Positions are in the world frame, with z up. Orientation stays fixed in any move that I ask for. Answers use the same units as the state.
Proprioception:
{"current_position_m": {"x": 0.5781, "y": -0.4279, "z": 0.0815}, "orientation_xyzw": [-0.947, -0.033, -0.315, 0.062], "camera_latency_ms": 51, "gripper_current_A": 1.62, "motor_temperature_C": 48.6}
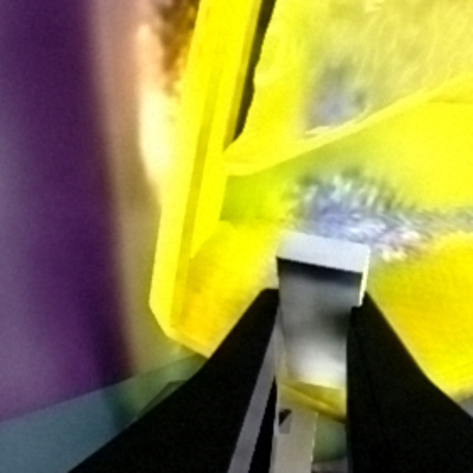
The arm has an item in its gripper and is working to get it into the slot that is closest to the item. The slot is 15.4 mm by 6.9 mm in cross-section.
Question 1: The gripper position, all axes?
{"x": 0.5781, "y": -0.4279, "z": 0.0815}

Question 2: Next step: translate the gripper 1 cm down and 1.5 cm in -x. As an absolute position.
{"x": 0.5631, "y": -0.4279, "z": 0.0715}
